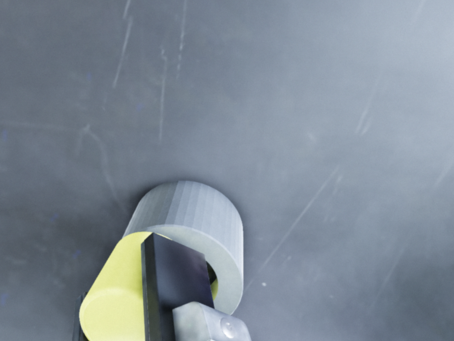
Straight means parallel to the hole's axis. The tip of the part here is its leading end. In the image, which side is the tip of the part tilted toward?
Right
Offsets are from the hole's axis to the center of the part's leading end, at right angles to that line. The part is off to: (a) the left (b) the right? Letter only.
a
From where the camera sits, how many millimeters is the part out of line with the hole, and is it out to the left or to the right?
9.6 mm, to the left
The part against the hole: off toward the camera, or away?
toward the camera
